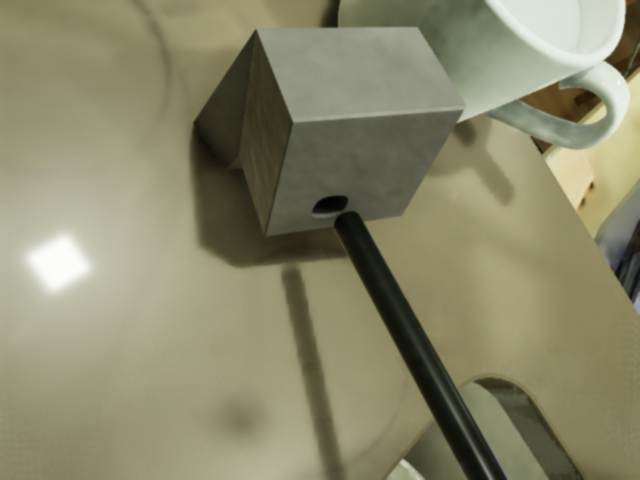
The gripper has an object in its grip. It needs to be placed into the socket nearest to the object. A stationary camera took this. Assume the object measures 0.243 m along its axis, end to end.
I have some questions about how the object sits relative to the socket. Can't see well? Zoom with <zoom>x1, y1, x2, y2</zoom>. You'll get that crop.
<zoom>270, 170, 390, 290</zoom>
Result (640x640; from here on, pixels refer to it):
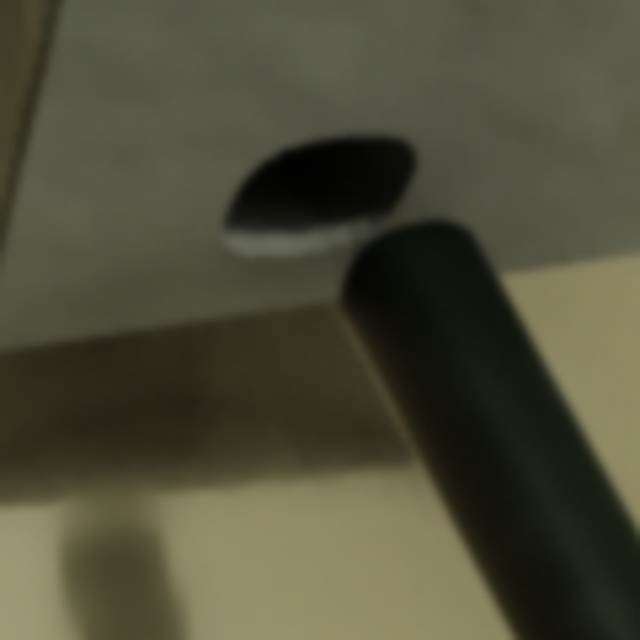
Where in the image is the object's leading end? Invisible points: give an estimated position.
(395, 253)
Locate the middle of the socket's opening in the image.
(319, 197)
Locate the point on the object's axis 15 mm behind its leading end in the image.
(520, 481)
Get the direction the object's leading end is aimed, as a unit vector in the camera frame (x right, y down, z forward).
[-0.40, -0.80, 0.45]
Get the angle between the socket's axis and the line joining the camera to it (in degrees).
59
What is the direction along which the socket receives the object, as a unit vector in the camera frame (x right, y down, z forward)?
[-0.31, -0.83, 0.47]
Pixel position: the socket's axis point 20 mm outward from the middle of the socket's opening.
(447, 520)
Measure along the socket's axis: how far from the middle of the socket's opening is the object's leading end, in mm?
2.7 mm
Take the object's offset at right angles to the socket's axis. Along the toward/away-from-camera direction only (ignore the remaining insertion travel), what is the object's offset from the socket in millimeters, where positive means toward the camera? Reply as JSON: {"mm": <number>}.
{"mm": -3.9}
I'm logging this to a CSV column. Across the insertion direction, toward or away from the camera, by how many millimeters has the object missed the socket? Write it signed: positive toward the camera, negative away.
-3.9
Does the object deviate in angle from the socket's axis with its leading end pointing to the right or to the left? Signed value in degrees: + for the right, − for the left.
-6
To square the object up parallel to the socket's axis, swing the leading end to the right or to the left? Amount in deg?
6° right
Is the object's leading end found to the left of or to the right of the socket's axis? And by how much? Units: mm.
2.7 mm right
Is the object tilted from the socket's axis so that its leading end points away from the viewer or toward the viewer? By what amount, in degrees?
1° toward
